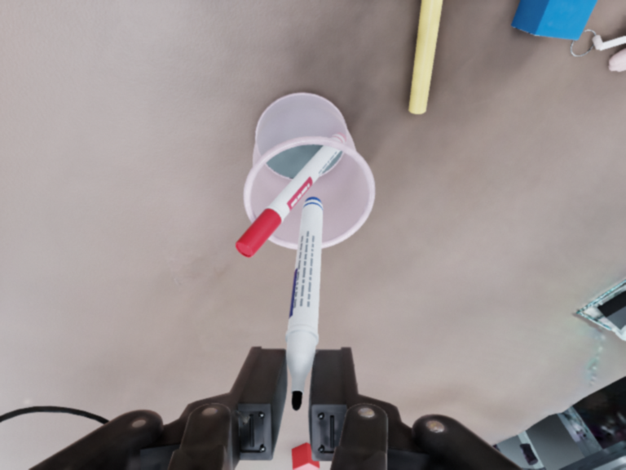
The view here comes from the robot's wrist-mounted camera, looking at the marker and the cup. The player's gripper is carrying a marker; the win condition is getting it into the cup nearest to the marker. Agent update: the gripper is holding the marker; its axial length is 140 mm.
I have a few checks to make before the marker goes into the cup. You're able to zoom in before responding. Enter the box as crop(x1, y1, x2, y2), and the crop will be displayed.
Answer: crop(180, 70, 410, 300)
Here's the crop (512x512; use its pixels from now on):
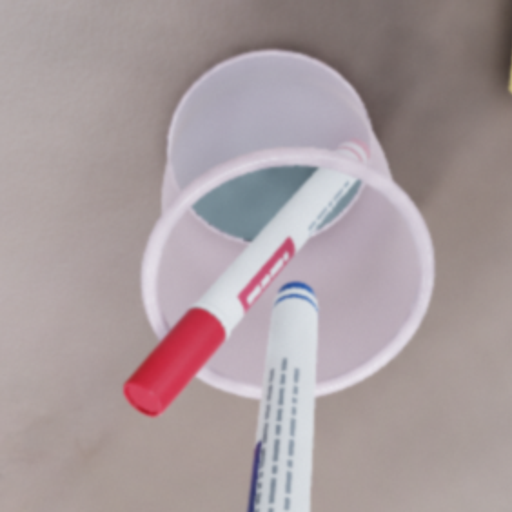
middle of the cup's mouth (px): (290, 290)
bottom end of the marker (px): (296, 296)
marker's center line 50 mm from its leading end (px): (287, 408)
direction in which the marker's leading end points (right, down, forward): [0.05, -0.63, 0.77]
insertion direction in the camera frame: [-0.10, -0.61, 0.78]
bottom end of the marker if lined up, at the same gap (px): (291, 297)
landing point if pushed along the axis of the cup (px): (295, 290)
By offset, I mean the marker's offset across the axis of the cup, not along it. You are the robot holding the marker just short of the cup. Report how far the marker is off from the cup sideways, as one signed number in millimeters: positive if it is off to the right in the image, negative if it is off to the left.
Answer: +1.4 mm
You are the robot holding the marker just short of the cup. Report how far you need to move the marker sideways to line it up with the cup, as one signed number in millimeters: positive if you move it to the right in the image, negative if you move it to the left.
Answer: -1.4 mm
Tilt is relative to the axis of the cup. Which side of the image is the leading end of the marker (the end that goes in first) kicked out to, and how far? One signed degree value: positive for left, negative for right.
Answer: -8°
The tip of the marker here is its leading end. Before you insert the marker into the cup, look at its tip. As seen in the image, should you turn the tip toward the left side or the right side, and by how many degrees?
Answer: The left side, 8 degrees
